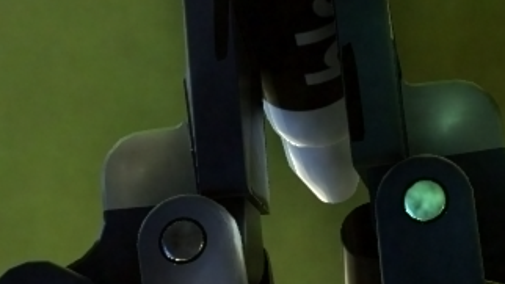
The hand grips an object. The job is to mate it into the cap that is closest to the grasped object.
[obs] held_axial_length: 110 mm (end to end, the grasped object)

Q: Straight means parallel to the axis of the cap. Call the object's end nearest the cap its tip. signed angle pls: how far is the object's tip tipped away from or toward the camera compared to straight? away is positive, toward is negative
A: +3°
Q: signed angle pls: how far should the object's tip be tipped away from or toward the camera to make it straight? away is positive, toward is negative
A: -3°
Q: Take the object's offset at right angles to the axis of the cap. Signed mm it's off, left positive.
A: 7 mm
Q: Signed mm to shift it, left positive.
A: -7 mm
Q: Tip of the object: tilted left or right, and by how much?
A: Right by 2°
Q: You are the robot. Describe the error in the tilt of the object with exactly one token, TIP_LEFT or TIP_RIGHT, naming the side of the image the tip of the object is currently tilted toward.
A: TIP_RIGHT
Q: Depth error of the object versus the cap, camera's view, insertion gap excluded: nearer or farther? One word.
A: farther
